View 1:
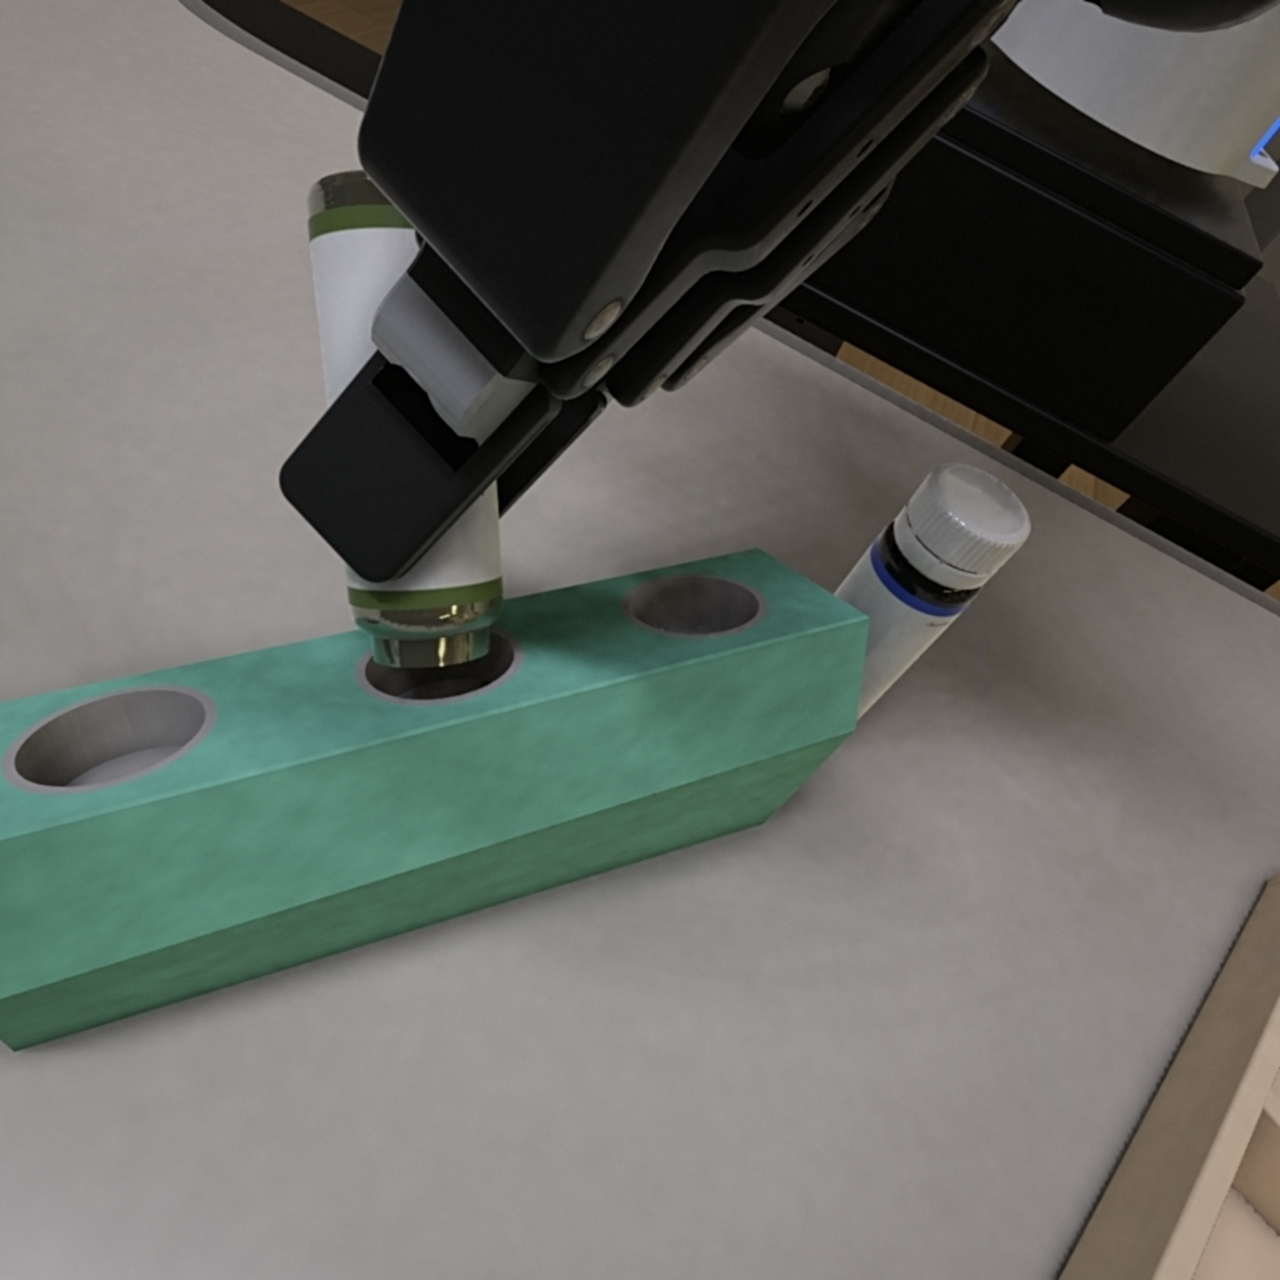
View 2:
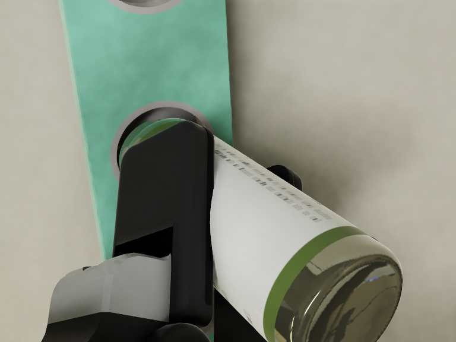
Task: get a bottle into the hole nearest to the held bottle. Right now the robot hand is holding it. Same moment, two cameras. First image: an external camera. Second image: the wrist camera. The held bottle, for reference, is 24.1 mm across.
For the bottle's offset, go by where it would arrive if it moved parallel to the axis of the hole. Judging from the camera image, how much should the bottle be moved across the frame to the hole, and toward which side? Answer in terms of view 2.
3.7 mm toward the right

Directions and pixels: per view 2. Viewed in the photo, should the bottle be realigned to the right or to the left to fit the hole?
Right

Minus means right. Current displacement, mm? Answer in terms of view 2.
3.7 mm

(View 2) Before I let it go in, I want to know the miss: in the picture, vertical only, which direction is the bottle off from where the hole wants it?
Up

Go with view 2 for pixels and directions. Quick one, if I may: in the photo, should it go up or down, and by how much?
Down, 1.6 mm

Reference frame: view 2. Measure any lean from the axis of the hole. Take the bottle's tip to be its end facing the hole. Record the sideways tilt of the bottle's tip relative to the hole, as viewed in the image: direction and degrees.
Left, 15°

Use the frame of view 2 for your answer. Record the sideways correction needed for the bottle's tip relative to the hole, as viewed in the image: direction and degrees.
Right, 15°

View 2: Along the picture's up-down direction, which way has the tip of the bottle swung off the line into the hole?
Upward
